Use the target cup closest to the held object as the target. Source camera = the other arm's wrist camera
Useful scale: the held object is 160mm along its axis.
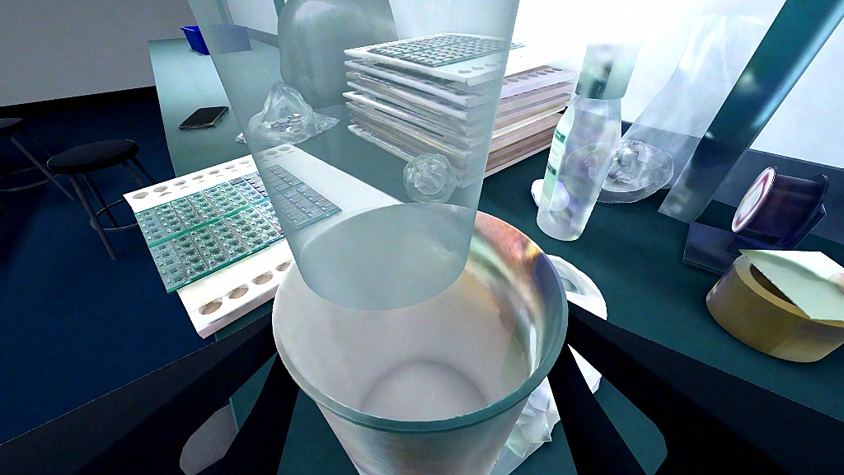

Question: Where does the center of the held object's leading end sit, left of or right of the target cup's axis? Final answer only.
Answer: left

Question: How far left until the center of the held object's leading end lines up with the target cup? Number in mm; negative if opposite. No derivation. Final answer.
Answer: -10.1

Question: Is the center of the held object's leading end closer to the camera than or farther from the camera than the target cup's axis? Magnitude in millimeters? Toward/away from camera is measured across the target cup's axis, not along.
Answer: 7.6 mm farther

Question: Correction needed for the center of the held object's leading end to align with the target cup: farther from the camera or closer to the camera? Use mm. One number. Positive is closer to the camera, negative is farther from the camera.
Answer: 7.6

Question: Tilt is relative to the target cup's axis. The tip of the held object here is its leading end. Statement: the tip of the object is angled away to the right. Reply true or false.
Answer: false

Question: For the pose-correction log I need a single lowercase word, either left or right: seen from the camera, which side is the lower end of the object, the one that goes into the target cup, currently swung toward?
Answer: left

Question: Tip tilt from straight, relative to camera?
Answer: 2° toward the camera.
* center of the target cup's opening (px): [419, 277]
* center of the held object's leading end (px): [385, 246]
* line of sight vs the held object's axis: 53°
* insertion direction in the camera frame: [0.03, 0.78, 0.62]
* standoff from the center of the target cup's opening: 7.3 mm
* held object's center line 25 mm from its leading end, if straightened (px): [375, 175]
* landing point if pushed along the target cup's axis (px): [387, 263]
